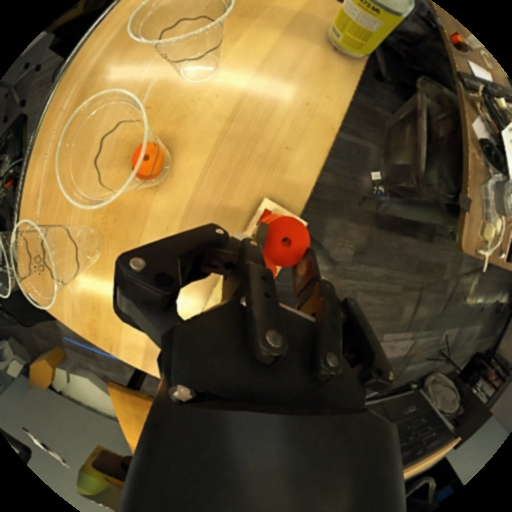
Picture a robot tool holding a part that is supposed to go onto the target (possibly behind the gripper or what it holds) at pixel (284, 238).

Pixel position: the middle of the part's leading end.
[282, 240]

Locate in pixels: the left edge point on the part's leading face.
[258, 240]

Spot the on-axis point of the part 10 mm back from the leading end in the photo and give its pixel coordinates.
[285, 241]

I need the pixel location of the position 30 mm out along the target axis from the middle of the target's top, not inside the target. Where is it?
[291, 245]

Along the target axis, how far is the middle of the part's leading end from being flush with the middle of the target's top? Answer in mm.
Hard to tell from nearly end-on: roughly 10 to 29 mm. A look from the side would help.

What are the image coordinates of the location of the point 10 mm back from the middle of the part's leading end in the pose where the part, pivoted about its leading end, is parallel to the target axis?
[285, 242]

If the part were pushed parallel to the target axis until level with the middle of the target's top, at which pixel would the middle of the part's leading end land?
[279, 236]

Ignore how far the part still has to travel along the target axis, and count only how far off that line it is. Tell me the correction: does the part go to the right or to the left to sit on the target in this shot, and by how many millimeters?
To the right, 4 millimeters

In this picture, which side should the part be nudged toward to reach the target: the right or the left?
It should be nudged toward the right.

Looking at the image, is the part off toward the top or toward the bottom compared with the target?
It's off toward the top of the image.

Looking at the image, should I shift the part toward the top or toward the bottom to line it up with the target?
Shift it toward the bottom of the image.
